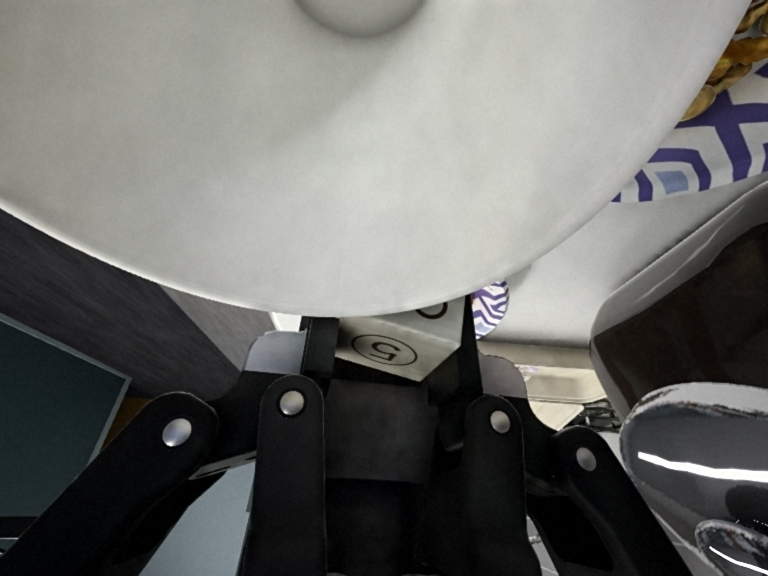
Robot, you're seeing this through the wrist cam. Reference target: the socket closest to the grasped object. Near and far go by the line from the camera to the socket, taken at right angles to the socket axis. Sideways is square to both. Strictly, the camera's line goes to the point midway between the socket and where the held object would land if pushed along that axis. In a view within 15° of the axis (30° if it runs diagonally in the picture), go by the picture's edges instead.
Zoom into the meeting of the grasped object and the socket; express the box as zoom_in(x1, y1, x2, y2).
zoom_in(310, 240, 490, 420)
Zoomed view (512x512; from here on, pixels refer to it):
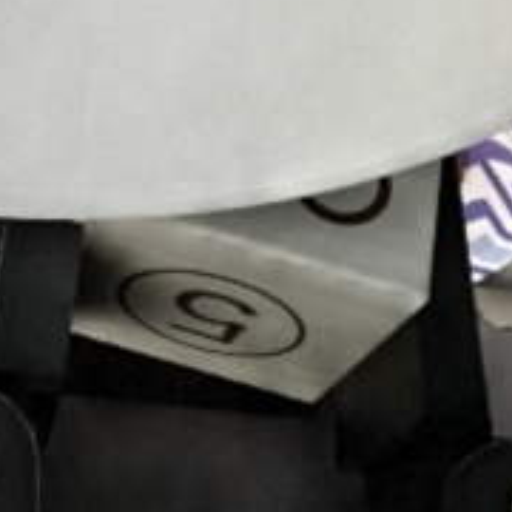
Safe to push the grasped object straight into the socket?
No. Turn the grasped object 10° counterclockwise, as seen from its tail end. Then push it straight in.
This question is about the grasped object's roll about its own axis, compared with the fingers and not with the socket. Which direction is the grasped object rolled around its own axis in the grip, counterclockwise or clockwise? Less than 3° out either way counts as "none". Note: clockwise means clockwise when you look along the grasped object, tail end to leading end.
Clockwise
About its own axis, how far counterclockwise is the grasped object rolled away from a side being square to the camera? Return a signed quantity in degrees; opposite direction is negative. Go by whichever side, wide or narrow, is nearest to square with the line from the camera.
12
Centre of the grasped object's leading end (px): (211, 242)
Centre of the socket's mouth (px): (195, 280)
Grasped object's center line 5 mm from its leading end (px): (220, 223)
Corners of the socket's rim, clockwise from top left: (83, 153), (314, 187), (318, 421), (50, 393)
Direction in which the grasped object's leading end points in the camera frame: [-0.21, 0.51, 0.83]
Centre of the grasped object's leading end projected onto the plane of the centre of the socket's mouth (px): (193, 278)
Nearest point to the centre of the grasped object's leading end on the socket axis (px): (213, 245)
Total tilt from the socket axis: 0°
